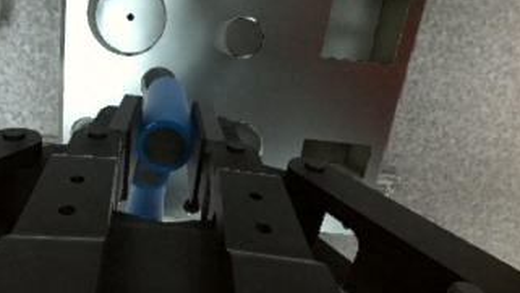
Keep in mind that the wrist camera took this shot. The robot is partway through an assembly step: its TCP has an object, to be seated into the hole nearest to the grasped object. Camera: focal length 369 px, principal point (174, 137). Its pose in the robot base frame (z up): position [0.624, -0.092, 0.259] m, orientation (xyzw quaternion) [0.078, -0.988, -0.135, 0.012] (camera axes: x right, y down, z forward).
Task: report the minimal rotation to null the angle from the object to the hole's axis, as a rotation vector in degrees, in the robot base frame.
[6, 1, 0]
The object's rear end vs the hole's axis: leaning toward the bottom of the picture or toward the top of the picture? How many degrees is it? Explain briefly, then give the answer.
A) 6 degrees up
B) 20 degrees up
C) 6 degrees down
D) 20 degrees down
Leading end at (166, 95)
50 mm back along its center line: (165, 132)
If it were straight, that would be at (163, 118)
The difference has a component of 14.2 px toward the bottom of the picture
At about 2.82 px/mm, that's 14.2 / 2.82 = 5.0 mm
Its rear end leans asin(5.0 / 50) = 6° that way, so its leading end points toward the top of the picture
=> C
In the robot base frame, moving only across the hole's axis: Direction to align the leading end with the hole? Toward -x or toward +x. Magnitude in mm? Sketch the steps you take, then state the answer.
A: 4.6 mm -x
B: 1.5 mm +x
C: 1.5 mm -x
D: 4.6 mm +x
Move to the right ≈ -4.3 mm, along [-0.99, -0.16, 0.00]
Move toward the bottom of the picture ≈ -2.0 mm, along [-0.16, 0.99, 0.00]
x: -4.3 × -0.99 + -2.0 × -0.16 = 4.6 mm
=> D
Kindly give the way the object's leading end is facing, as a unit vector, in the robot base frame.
[0.03, -0.10, -0.99]
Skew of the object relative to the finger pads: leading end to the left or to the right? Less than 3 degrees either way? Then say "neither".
neither
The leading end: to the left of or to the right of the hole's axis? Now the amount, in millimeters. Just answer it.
right, 4.3 mm
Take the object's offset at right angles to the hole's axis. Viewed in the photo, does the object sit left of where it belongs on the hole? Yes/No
No
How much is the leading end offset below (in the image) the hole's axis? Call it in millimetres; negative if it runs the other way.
2.0
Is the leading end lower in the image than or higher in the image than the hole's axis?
lower
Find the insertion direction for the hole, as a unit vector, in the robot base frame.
[0.00, 0.00, -1.00]
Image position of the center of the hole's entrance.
(159, 85)
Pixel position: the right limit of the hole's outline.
(177, 85)
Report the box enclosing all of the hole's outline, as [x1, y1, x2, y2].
[141, 67, 176, 103]
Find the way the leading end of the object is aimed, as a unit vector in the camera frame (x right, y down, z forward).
[-0.01, -0.36, 0.93]
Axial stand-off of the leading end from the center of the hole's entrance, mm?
Can't tell exactly when looking along the axis: about 4 to 25 mm. A look from the side would settle it.
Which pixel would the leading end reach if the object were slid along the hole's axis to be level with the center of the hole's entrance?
(167, 89)
